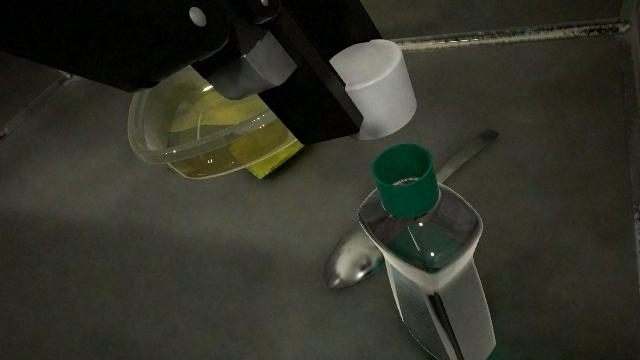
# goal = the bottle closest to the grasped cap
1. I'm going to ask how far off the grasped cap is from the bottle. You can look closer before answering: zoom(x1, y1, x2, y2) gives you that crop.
zoom(270, 20, 480, 230)
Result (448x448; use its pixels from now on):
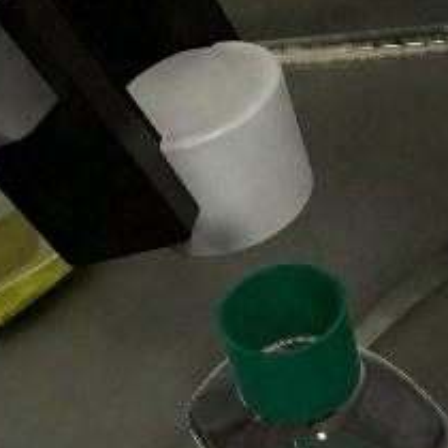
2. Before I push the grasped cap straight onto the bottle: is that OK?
No. Tilt the grasped cap's top 3° right, pivoting on its bottom. Move the grasped cap 3 mm right and 1 mm closer to the camera. Then push it straight on.
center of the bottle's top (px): [280, 308]
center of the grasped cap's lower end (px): [229, 199]
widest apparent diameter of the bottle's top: 133 px
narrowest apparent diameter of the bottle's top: 90 px
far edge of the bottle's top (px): [268, 267]
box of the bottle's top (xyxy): [216, 263, 347, 356]
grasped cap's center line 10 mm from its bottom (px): [209, 142]
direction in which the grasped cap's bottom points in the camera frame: [0.36, 0.67, 0.65]
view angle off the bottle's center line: 47°
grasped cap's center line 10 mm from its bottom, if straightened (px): [212, 141]
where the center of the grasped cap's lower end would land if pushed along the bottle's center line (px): [261, 310]
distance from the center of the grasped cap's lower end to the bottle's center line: 3 mm
